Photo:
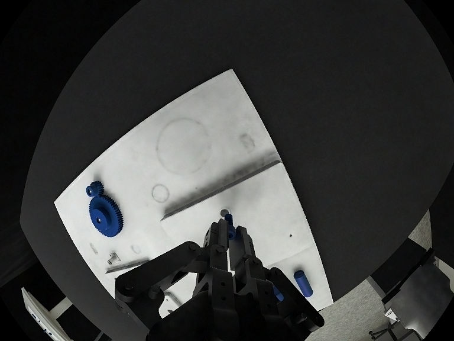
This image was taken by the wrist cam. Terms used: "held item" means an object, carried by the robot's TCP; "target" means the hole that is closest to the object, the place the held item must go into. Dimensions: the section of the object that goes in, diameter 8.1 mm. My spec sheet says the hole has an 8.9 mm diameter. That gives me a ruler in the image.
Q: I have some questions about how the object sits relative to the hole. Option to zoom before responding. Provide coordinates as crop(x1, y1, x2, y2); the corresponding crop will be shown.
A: crop(180, 170, 280, 270)
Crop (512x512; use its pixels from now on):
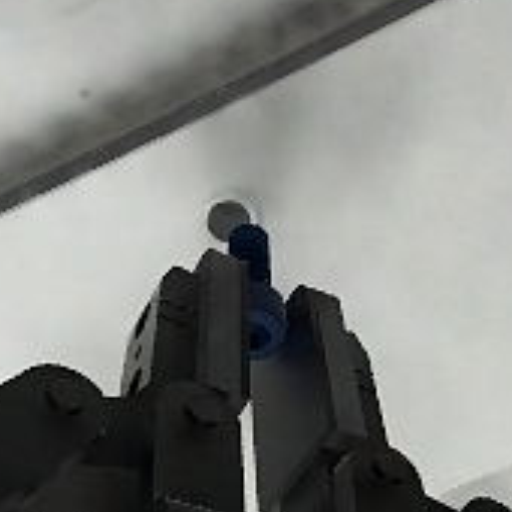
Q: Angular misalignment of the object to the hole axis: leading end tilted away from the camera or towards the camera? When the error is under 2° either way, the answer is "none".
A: Towards
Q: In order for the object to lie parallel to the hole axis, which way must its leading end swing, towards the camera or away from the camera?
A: Away
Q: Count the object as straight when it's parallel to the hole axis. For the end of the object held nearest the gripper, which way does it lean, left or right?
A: right
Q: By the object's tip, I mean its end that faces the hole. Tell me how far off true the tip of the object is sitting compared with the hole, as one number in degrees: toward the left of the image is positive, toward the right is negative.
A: 7°
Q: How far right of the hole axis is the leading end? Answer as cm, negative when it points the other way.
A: 0.46
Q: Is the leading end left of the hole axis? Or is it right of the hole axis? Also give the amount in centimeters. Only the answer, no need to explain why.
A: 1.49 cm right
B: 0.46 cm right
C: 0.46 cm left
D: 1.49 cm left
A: B
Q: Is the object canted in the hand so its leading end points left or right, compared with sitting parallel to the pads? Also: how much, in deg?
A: 1° left
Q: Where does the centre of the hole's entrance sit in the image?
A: (228,221)
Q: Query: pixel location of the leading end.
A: (248,238)
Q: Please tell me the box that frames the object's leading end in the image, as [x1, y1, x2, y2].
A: [227, 221, 269, 254]
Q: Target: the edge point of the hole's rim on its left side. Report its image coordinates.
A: (206,217)
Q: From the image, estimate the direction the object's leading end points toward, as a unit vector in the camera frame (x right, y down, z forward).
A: [0.00, -0.39, 0.92]
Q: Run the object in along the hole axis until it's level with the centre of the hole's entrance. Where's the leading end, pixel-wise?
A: (250,225)
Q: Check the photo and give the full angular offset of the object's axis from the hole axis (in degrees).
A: 15
